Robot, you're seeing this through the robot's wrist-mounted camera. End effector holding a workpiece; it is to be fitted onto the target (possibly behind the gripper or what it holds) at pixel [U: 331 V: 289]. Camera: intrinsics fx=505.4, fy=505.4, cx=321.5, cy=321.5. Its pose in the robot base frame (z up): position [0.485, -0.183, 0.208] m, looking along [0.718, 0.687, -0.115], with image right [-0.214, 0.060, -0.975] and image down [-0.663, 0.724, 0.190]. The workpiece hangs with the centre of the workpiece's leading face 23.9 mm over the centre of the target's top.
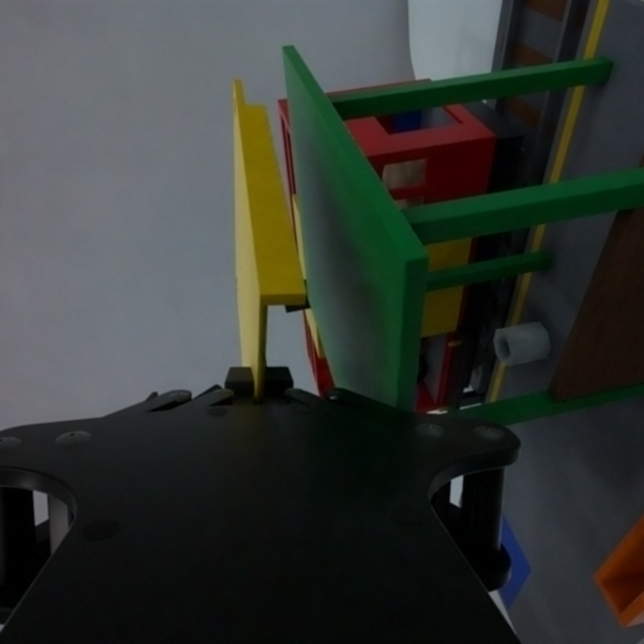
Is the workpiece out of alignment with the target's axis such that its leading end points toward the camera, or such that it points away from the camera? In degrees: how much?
Away, 4°
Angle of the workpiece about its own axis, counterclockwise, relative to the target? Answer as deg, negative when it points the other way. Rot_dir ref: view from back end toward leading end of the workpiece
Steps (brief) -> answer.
Across its leading end, its midline runs from x=269, y=390 to x=281, y=175
Matched to the target, that would run from x=269, y=393 to x=280, y=172
So it's rolled about 2° clockwise
Answer: -2
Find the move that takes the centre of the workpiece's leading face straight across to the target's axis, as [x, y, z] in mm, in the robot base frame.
[17.4, 13.2, 0.0]
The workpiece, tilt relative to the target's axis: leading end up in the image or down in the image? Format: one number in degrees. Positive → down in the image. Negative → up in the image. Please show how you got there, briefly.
Leading end at x=274, y=303
10 mm back along its center line: x=244, y=304
If it were straight, that would be at x=245, y=308
The difference has a component of 4.5 px up in the image
At about 2.93 px/mm, that's 4.5 / 2.93 = 1.5 mm
Its back end leans asin(1.5 / 10) = 9° that way, so its leading end points down in the image
Answer: 9
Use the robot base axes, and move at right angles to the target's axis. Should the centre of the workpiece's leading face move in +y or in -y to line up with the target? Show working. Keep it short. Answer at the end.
Move down in the image ≈ -1.3 mm, along [-0.65, 0.76, 0.00]
Move away from the camera ≈ 21.8 mm, along [0.76, 0.65, 0.00]
y: -1.3 × 0.76 + 21.8 × 0.65 = 13.2 mm
Answer: +y
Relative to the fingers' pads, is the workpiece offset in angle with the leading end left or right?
Right
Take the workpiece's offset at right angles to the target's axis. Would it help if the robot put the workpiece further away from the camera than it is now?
Yes
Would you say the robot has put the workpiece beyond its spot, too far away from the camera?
No
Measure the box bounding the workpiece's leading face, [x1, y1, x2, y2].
[259, 104, 307, 506]
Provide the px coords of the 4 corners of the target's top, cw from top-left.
x=281, y=44, x=406, y=259, x=386, y=553, x=307, y=298
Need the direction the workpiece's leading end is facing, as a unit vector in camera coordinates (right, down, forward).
[0.98, -0.04, 0.19]
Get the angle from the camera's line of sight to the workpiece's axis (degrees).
84°
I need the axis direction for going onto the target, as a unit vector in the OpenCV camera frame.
[0.97, -0.19, 0.12]
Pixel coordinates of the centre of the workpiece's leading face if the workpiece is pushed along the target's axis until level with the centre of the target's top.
x=341, y=290
